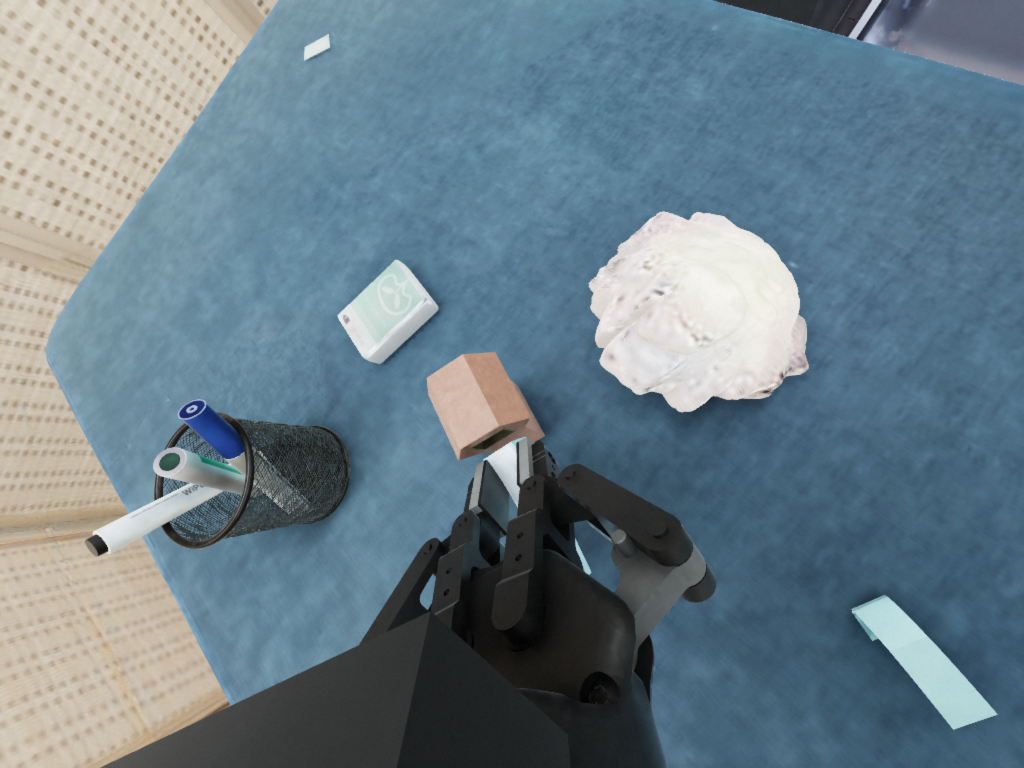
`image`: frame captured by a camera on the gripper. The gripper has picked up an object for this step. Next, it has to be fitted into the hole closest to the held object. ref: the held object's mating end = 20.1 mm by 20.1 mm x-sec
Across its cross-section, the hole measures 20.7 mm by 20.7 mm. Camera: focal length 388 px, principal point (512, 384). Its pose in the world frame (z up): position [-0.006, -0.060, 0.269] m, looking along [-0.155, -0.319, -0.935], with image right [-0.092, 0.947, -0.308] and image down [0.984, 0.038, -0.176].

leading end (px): (505, 446)
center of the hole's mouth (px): (493, 439)
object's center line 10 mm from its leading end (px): (513, 462)
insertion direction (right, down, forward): [-0.45, -0.84, 0.31]
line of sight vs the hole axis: 78°
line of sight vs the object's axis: 81°
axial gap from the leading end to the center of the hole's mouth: 6 mm
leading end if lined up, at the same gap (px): (499, 450)
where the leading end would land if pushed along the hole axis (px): (500, 435)
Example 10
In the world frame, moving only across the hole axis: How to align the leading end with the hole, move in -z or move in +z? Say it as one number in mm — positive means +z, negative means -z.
-1
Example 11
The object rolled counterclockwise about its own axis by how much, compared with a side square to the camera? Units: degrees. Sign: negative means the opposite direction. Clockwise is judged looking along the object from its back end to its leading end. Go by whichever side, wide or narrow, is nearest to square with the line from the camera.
30
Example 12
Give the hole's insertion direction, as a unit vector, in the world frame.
[-0.83, -0.56, 0.00]
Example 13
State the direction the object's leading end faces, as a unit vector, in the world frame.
[-0.84, -0.54, 0.01]
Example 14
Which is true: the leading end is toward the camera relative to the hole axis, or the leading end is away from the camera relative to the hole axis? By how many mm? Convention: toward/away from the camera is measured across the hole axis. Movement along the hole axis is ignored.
Hard to tell from this view: somewhere between 6 mm toward and 5 mm away. A closer look or another angle would help.
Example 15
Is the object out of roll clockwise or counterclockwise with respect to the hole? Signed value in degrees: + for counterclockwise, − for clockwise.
13
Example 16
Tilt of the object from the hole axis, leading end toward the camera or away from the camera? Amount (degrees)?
1° toward
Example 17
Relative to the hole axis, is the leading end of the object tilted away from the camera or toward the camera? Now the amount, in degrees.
1° toward
